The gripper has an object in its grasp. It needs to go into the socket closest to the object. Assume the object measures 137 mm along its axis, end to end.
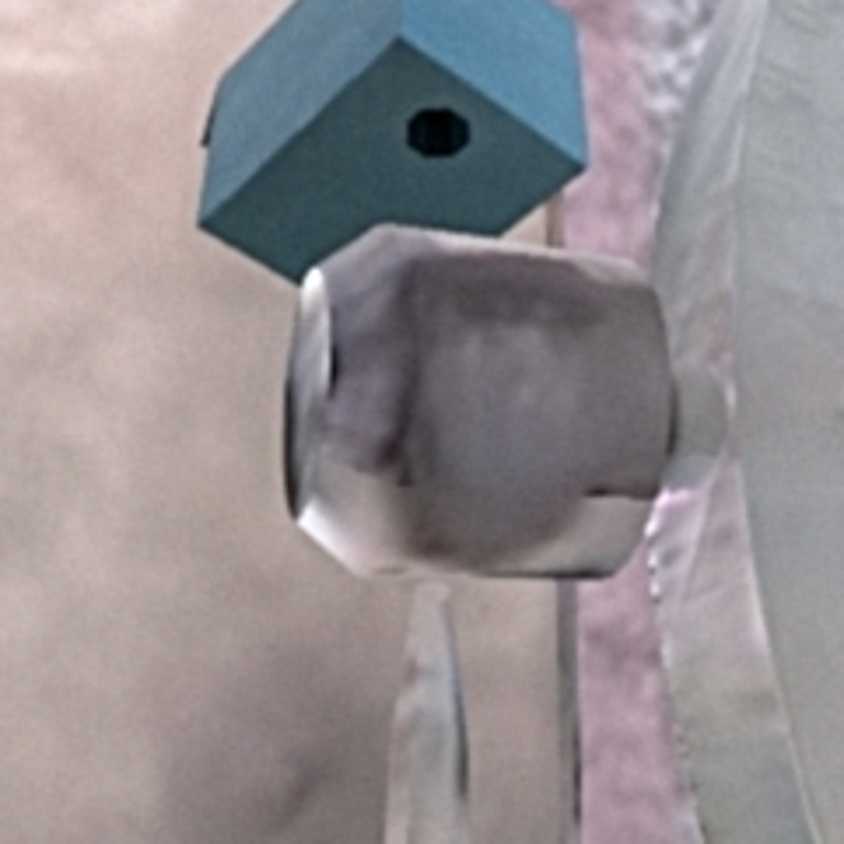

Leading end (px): [433, 589]
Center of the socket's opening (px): [437, 133]
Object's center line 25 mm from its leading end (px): [429, 792]
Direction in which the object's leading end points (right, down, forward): [0.02, -0.84, 0.54]
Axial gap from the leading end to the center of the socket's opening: 71.7 mm
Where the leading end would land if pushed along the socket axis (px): [436, 168]
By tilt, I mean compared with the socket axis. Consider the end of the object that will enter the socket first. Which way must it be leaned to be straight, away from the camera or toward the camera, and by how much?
Away from the camera, 3°
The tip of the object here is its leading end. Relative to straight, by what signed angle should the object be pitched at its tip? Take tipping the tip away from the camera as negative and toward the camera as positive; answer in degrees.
-3°
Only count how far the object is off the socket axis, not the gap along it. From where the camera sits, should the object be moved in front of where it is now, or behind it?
in front
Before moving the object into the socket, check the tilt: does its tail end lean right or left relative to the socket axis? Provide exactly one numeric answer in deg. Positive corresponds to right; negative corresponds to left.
0
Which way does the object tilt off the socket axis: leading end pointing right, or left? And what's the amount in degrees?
0 deg
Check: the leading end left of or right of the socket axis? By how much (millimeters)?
Left, 0.1 mm
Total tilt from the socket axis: 3 deg
